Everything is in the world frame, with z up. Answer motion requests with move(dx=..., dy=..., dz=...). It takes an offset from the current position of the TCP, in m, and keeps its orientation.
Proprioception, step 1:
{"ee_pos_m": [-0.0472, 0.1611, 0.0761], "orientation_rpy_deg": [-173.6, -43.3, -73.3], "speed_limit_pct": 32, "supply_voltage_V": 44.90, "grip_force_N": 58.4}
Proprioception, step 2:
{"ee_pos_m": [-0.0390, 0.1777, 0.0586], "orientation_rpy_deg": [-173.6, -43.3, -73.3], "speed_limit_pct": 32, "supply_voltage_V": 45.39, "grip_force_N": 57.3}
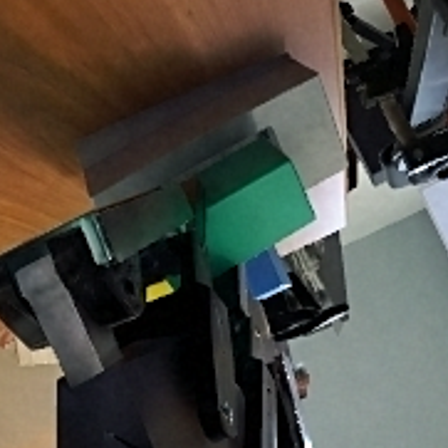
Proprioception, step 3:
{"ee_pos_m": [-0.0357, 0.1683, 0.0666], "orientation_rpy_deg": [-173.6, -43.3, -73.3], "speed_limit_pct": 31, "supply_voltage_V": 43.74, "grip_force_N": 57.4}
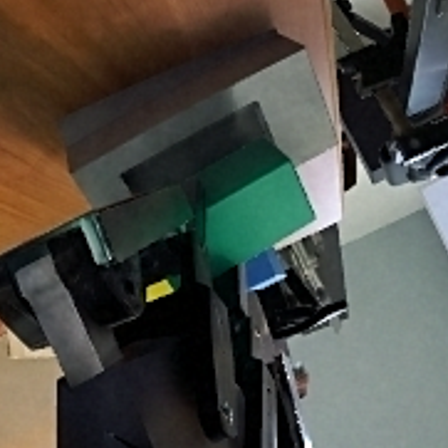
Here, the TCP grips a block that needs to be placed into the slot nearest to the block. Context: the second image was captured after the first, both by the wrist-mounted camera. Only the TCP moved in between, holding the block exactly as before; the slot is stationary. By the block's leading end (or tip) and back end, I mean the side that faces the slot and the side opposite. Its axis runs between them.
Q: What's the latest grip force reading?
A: 57.4 N
